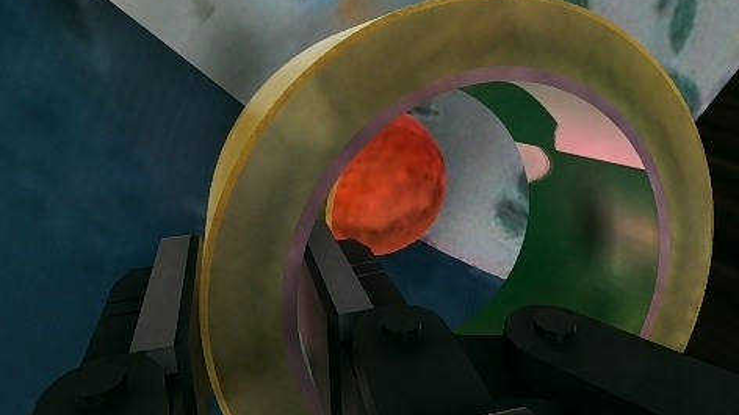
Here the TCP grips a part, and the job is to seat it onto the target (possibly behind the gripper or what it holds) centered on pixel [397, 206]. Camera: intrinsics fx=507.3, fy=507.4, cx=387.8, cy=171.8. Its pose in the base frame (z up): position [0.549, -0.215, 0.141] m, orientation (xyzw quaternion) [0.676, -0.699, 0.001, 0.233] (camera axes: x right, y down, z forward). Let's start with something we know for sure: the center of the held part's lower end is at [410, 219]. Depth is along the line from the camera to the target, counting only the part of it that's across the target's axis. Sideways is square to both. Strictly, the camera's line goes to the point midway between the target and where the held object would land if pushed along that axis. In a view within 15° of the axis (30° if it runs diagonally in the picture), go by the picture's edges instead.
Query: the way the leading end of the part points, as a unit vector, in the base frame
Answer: [-0.15, -0.02, -0.99]

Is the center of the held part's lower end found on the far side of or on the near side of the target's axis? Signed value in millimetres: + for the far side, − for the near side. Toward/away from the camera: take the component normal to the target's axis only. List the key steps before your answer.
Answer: Leading end at [410, 219], target at [397, 206]
Gap along the axis ≈ 9.6 mm
Pushed straight on, it lands at [397, 205]
Its miss has a component of 0.0 px to the near side
Scale that way ≈ 3.0 px/mm
Offset = 0.0 / 3.0 = 0.0 mm
Answer: 0.0

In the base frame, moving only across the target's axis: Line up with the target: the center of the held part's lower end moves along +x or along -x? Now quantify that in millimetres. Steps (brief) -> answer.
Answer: Move right ≈ -0.2 mm, along [0.65, -0.76, 0.00]
Move to the far side ≈ 0.0 mm, along [-0.76, -0.65, 0.00]
x: -0.2 × 0.65 + 0.0 × -0.76 = -0.1 mm
Answer: -x, 0.1 mm

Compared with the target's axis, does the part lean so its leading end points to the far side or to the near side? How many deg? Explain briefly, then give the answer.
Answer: Leading end at [410, 219]
30 mm back along its center line: [458, 255]
If it were straight, that would be at [460, 273]
The difference has a component of 13.6 px to the near side
At about 3.63 px/mm, that's 13.6 / 3.63 = 3.7 mm
Its back end leans asin(3.7 / 30) = 7° that way, so its leading end points to the far side
Answer: far side, 7 degrees

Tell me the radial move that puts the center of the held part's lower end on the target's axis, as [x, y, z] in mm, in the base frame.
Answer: [-0.2, 0.2, 0.0]

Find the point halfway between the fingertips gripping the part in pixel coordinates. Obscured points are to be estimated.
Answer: [251, 289]

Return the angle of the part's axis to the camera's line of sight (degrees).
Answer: 26 degrees

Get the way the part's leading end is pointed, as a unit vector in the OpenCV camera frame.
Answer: [-0.31, -0.17, 0.94]
